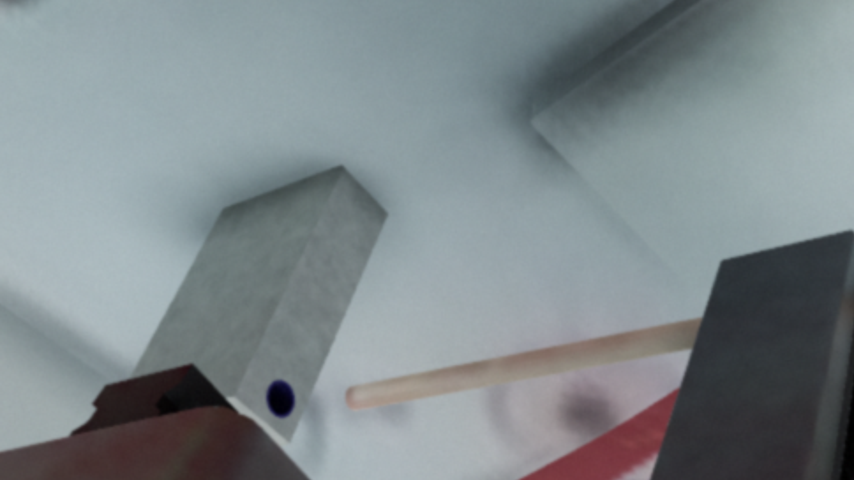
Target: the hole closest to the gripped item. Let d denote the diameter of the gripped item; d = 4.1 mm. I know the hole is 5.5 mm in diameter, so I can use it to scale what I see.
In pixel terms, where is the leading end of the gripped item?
[352, 398]

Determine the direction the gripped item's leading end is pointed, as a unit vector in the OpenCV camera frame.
[-0.83, 0.23, 0.50]

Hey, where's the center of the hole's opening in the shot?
[280, 398]

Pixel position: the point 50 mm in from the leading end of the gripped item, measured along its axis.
[597, 351]

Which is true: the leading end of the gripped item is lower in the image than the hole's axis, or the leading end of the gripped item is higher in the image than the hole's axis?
Lower

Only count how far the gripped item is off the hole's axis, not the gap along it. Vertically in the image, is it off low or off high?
Low

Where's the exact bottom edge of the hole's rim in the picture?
[283, 414]

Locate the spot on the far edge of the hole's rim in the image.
[292, 396]

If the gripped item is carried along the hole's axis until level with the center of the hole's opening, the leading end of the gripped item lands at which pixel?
[283, 413]

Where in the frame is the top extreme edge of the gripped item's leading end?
[350, 386]

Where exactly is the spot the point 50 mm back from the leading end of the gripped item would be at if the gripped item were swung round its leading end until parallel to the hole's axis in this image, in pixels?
[597, 347]

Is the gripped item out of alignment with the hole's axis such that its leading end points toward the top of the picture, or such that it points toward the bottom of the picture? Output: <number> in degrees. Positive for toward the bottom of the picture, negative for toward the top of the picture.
-1

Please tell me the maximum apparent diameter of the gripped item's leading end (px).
25 px

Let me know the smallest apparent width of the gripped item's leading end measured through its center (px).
17 px
